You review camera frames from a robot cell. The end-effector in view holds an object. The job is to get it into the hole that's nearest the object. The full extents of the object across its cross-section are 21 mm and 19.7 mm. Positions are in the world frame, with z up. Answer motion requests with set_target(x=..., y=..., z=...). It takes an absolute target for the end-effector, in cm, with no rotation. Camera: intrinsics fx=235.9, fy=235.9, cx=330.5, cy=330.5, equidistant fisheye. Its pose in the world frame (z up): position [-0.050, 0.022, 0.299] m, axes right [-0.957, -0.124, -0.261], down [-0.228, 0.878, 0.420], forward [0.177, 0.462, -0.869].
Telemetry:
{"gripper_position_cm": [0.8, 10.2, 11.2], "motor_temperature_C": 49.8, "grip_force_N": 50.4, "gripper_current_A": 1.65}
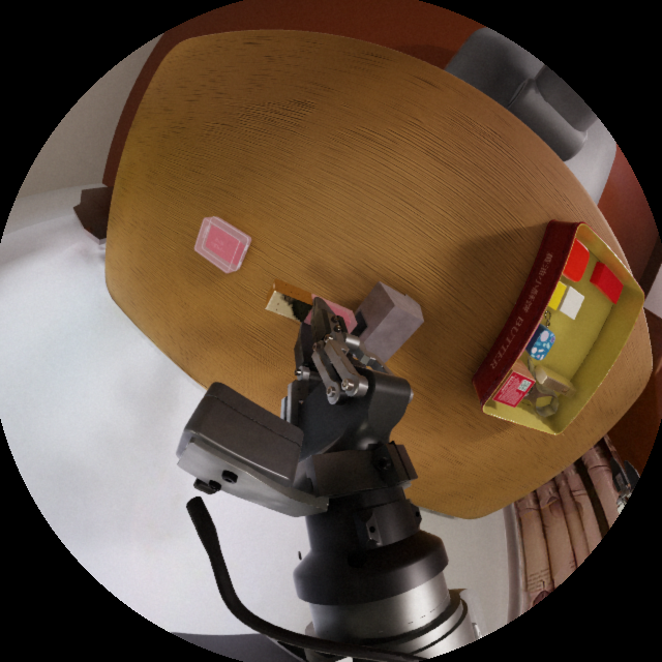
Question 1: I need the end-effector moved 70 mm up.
set_target(x=0.8, y=10.2, z=18.2)

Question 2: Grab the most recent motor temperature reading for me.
49.8 C
